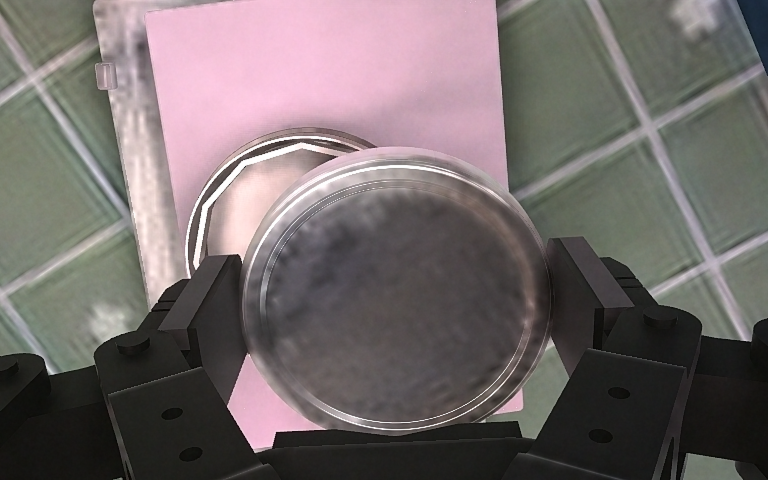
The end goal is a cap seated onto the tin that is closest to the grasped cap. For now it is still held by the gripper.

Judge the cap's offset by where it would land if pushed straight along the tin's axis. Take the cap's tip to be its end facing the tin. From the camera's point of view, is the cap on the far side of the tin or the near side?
The near side

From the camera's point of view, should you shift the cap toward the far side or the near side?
The far side

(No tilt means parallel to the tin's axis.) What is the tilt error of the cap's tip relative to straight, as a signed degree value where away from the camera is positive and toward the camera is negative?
-5°

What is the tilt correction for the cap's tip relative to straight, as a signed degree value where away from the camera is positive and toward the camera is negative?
+5°

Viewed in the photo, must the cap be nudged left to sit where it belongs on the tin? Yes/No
Yes

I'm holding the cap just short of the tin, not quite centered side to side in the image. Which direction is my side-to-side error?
Rightward.
